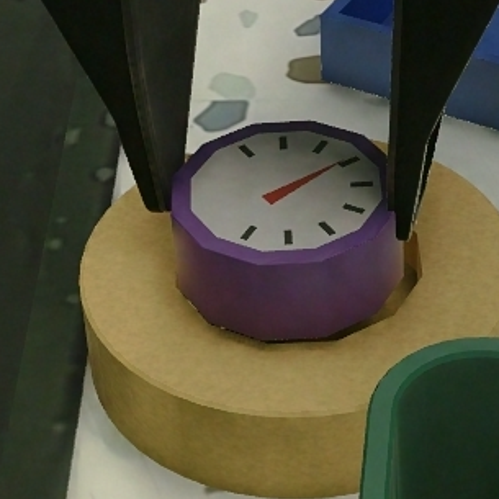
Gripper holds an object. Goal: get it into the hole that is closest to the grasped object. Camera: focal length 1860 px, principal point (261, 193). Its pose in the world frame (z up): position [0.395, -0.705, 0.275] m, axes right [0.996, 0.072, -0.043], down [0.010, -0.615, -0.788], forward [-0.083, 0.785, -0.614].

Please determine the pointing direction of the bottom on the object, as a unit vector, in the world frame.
[0.01, 0.01, -1.00]

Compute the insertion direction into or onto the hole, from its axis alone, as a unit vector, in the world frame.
[0.00, 0.00, -1.00]

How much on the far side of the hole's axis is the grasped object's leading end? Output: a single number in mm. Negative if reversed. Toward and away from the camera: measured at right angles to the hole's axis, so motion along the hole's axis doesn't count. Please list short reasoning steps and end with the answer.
Bottom at (290, 264), hole at (298, 259)
Gap along the axis ≈ 2.9 mm
Pushed straight in, it lands at (290, 275)
Its miss has a component of 14.9 px nearer to the camera
Scale that way ≈ 3.09 px/mm
Offset = 14.9 / 3.09 = 4.8 mm
So: -4.8
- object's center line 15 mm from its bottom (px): (286, 208)
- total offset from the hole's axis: 5.1 mm
